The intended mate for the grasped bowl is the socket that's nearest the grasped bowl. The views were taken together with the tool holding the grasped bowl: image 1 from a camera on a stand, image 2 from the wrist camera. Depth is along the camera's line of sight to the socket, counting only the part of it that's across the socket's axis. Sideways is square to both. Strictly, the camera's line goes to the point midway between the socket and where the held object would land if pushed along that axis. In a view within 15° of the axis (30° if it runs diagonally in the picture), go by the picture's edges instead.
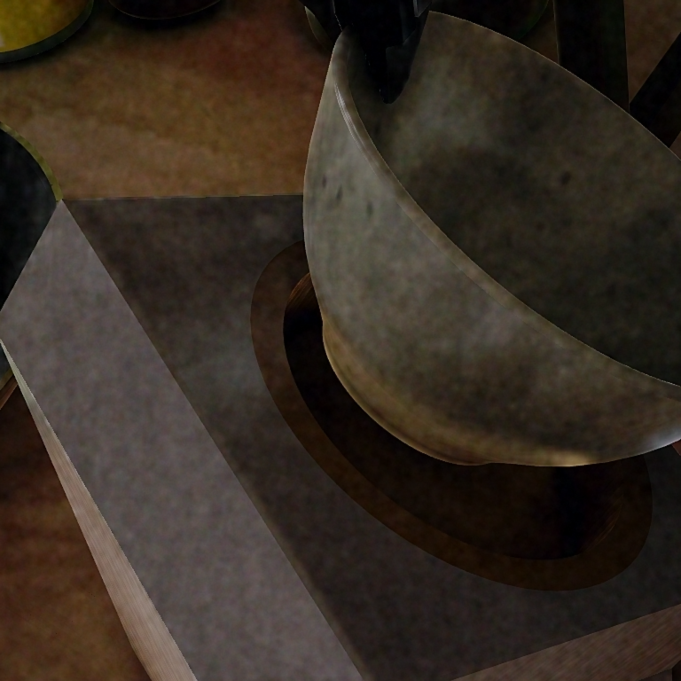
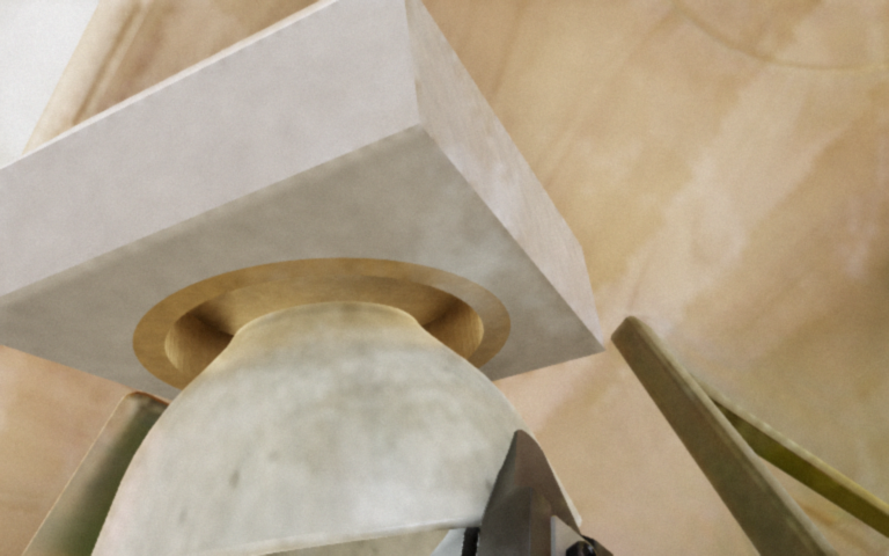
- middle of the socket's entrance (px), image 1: [458, 398]
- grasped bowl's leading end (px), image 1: [418, 378]
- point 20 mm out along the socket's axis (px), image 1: [507, 338]
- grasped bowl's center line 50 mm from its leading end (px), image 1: [554, 214]
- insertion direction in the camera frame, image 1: [-0.48, 0.67, 0.57]
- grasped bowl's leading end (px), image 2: [327, 338]
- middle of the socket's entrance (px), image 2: [330, 349]
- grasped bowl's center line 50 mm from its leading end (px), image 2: [342, 534]
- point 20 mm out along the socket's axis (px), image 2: [332, 417]
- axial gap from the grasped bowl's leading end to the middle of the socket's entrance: 1.7 mm
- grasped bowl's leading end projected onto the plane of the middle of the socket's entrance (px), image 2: [327, 333]
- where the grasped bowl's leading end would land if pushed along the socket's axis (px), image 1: [414, 383]

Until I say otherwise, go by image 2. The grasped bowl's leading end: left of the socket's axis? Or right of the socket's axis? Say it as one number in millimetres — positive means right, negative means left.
-0.6

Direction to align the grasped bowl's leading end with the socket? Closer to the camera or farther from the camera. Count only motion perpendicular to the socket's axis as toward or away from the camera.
farther

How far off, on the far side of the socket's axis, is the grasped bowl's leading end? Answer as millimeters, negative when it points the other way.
-11.5

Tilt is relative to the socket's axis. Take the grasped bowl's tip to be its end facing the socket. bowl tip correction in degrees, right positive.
2

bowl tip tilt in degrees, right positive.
-2

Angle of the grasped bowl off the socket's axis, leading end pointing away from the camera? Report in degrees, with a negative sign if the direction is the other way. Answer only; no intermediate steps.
-3
